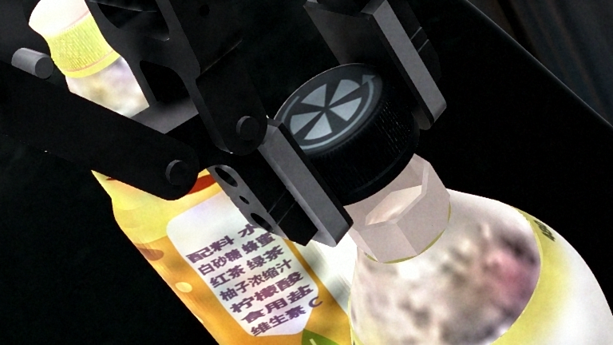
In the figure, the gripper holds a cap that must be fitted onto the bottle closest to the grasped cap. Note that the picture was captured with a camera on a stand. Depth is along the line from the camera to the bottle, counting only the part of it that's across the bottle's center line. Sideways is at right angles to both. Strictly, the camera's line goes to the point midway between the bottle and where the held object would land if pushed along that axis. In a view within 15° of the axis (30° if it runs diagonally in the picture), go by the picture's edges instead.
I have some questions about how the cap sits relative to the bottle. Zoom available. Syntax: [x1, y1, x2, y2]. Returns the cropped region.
[250, 80, 450, 280]
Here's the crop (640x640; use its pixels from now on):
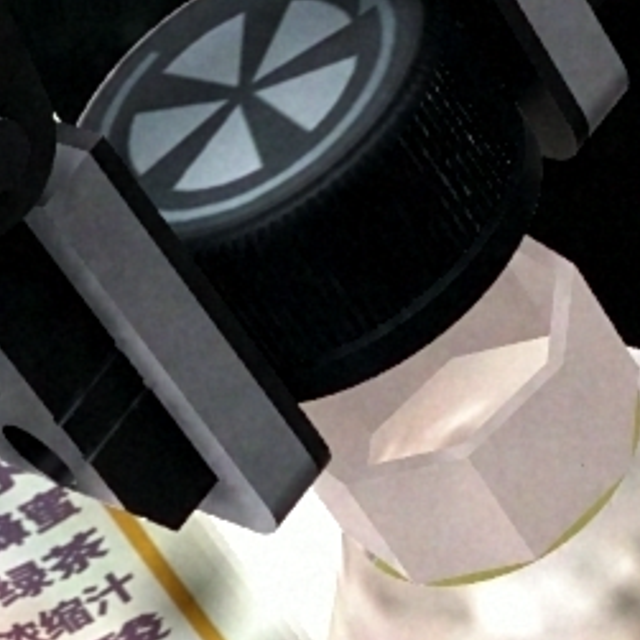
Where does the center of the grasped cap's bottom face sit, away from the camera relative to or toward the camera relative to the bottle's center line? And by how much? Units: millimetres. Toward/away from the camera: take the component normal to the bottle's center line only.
0.0 mm
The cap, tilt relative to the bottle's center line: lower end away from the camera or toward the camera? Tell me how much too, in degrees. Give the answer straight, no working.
4° toward
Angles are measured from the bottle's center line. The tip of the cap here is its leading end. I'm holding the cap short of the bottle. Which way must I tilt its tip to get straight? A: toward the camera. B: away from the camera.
B
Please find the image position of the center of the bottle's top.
[420, 348]
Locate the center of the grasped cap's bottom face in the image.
[350, 244]
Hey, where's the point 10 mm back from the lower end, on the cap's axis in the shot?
[284, 151]
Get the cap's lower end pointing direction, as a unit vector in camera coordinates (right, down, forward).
[0.49, 0.66, 0.56]
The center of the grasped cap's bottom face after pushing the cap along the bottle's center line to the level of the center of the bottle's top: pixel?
[419, 349]
